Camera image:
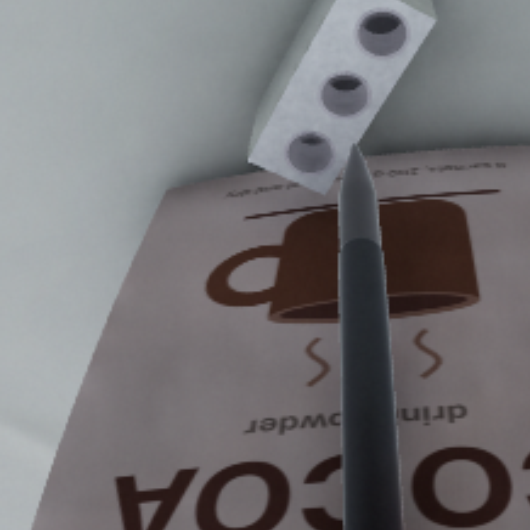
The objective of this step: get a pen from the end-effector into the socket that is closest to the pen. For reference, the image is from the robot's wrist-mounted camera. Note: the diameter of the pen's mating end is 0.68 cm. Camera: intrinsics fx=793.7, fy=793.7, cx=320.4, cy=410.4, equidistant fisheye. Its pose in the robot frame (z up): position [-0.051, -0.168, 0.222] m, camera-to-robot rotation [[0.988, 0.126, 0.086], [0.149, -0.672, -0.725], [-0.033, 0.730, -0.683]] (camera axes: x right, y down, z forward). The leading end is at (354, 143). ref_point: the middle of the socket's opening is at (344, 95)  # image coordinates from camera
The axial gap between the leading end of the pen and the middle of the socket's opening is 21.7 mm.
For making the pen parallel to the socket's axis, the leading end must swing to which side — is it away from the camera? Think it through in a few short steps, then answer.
Leading end at (354, 143)
50 mm back along its center line: (361, 283)
If it were straight, that would be at (354, 270)
The difference has a component of 13.4 px away from the camera
At about 4.3 px/mm, that's 13.4 / 4.3 = 3.1 mm
Its rear end leans asin(3.1 / 50) = 4° that way, so its leading end points towards the camera
Answer: yes
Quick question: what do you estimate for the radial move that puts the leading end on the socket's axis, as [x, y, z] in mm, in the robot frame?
[-2.9, 2.3, 0.0]
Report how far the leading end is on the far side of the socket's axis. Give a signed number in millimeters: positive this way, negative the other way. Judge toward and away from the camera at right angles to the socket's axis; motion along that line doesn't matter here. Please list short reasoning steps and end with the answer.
Leading end at (354, 143), socket at (344, 95)
Gap along the axis ≈ 21.7 mm
Pushed straight in, it lands at (354, 105)
Its miss has a component of 9.7 px away from the camera
Scale that way ≈ 3.48 px/mm
Offset = 9.7 / 3.48 = 2.8 mm
Answer: +2.8
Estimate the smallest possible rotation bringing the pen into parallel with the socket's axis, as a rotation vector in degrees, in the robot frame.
[-3, -2, 0]
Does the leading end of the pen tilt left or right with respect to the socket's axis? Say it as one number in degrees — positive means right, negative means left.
-1
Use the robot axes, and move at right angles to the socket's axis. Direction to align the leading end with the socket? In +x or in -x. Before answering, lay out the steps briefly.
Move right ≈ -2.5 mm, along [0.99, 0.16, 0.00]
Move away from the camera ≈ -2.8 mm, along [0.16, -0.99, 0.00]
x: -2.5 × 0.99 + -2.8 × 0.16 = -2.9 mm
Answer: -x
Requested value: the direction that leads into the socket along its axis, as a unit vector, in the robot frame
[0.00, 0.00, -1.00]
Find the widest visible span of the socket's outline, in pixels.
47
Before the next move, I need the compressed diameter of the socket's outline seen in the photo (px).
41
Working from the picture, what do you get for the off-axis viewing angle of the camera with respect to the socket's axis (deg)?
24
